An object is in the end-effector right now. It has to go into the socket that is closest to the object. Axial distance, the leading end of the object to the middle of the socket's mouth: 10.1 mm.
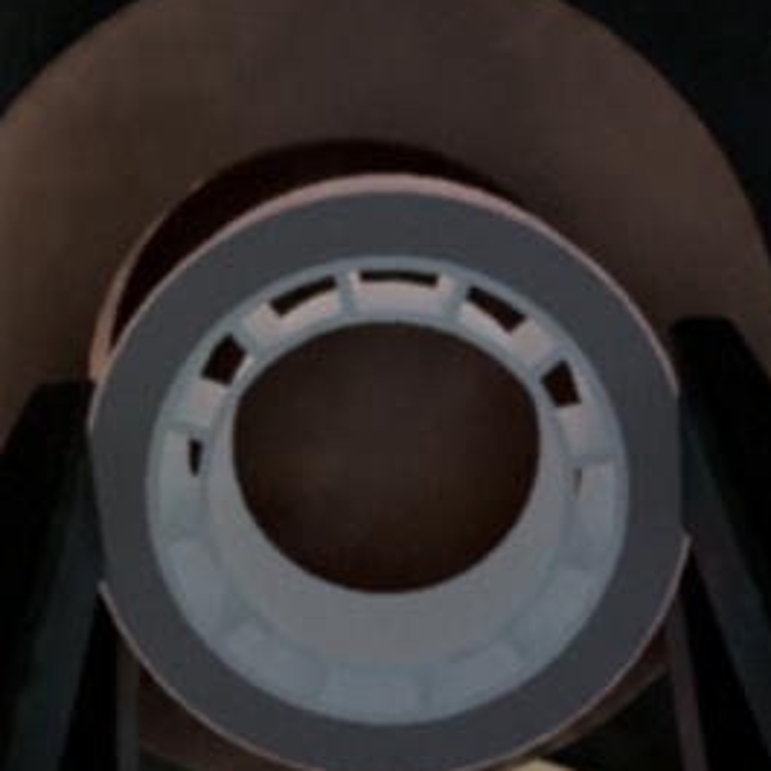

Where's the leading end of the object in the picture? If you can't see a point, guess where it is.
(385, 446)
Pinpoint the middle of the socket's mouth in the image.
(347, 401)
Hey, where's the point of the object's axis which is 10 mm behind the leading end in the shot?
(385, 474)
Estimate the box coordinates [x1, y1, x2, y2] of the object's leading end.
[118, 175, 654, 698]
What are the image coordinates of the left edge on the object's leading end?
(118, 444)
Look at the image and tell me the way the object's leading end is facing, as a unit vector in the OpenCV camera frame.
[0.04, -0.22, 0.98]
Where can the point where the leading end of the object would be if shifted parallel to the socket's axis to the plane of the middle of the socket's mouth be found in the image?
(384, 421)
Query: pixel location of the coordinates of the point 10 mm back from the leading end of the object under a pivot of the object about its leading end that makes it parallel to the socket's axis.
(386, 475)
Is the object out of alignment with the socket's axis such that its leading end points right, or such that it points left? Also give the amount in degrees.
0 degrees
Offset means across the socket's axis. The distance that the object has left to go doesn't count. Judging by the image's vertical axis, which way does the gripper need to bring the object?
Up
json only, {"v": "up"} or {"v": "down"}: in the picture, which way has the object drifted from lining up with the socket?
{"v": "down"}
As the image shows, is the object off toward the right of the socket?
Yes
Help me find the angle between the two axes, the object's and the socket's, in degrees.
1
